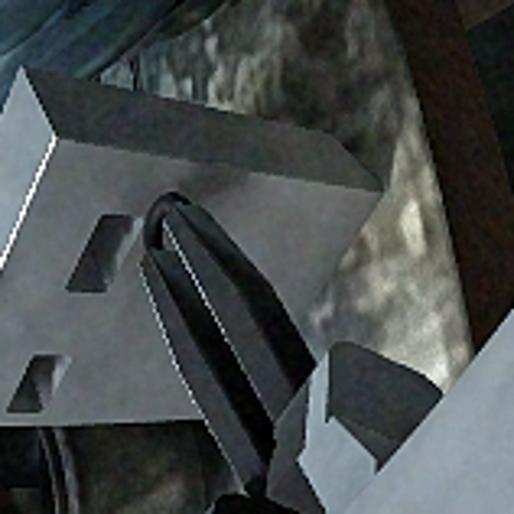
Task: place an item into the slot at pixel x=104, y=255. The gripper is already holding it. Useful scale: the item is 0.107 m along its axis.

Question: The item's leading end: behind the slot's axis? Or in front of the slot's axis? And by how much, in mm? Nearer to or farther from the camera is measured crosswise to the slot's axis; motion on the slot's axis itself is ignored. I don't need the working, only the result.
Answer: 7.1 mm in front
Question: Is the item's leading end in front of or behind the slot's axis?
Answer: in front
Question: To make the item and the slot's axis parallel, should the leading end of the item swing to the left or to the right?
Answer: left
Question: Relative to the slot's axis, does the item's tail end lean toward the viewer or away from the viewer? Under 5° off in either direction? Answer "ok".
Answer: ok
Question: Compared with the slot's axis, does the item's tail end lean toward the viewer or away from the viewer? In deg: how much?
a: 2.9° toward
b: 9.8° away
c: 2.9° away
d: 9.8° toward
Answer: a
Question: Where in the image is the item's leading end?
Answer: (154, 206)
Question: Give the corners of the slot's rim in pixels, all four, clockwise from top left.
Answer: (101, 212), (146, 217), (106, 294), (63, 291)
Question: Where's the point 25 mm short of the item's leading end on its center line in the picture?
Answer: (202, 291)
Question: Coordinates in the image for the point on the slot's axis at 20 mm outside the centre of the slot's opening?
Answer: (140, 325)
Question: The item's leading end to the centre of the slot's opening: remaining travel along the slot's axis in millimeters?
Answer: 1.5 mm
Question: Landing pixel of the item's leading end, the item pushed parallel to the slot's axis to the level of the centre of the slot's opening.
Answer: (151, 201)
